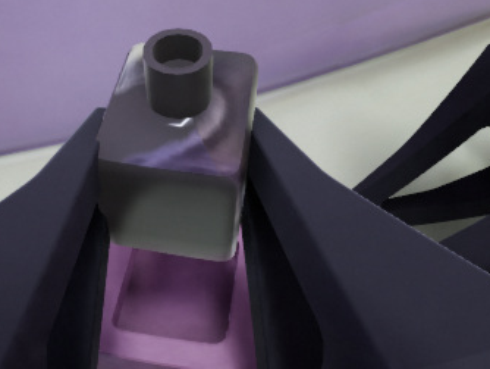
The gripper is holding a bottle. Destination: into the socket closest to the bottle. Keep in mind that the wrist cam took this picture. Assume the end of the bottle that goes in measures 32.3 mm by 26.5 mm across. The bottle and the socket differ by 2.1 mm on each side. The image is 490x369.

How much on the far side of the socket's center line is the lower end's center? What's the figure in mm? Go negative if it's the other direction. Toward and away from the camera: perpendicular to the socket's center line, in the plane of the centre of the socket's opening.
-4.1
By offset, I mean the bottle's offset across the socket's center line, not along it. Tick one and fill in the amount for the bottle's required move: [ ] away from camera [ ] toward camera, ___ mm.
Away from camera, 4.1 mm
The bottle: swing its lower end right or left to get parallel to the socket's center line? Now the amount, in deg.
0 degrees
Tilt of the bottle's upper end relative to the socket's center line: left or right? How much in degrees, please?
0 degrees
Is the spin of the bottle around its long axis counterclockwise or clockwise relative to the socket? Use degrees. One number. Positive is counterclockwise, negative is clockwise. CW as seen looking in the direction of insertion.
-1
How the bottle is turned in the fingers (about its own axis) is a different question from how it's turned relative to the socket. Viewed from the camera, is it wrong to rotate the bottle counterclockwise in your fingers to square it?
No
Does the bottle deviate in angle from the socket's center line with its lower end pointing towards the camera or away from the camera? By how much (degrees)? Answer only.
away, 4 degrees
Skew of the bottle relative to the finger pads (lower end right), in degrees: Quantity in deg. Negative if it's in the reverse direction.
0
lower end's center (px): [182, 194]
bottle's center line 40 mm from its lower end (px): [186, 59]
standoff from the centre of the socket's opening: 46.5 mm
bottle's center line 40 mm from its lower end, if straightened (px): [187, 47]
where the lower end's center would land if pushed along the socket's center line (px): [178, 294]
